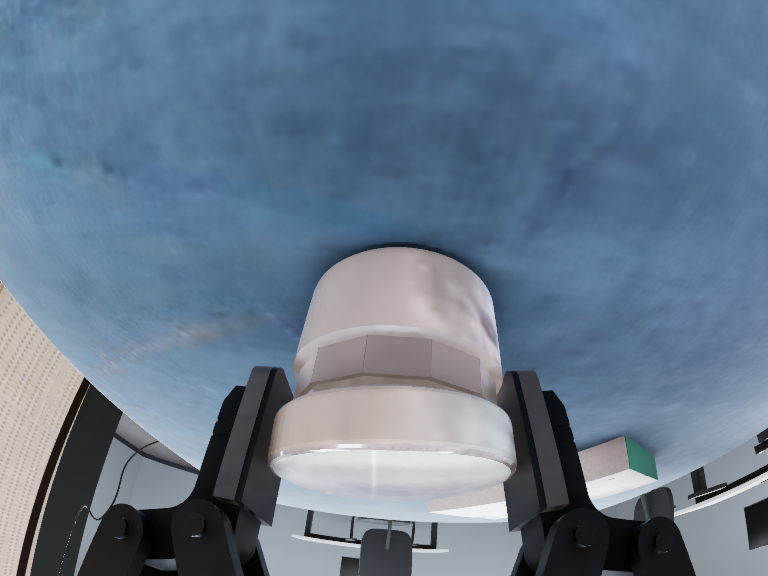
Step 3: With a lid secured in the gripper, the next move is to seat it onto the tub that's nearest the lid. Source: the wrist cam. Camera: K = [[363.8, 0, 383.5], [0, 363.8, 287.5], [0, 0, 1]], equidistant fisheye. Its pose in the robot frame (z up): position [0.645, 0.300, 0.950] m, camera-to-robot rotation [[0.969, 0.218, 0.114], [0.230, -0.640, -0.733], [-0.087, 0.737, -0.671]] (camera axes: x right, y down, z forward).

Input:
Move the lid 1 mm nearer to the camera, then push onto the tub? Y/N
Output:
No. That move goes the wrong way. Swing the lid's tail end 3° to the left, pivoting on its leading end. Move the lid 1 mm further from the camera. Then slide it straight on.

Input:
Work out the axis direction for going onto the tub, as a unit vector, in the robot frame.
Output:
[0.00, 0.00, -1.00]

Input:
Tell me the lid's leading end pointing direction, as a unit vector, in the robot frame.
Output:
[-0.05, -0.02, -1.00]

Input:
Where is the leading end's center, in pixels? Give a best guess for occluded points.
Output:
(392, 435)

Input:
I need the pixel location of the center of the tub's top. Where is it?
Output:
(394, 421)

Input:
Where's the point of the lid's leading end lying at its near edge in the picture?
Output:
(396, 381)

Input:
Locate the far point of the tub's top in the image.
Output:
(391, 450)

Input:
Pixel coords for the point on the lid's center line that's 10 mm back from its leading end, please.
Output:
(391, 473)

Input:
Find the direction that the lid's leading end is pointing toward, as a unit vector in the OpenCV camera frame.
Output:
[0.03, -0.74, 0.68]

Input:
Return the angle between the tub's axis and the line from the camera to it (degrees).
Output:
69°

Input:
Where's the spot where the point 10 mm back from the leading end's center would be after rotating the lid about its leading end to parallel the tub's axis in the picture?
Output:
(389, 473)

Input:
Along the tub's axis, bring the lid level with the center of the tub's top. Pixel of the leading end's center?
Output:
(393, 420)

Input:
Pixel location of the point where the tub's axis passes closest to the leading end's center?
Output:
(393, 436)

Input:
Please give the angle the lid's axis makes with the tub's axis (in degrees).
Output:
3°
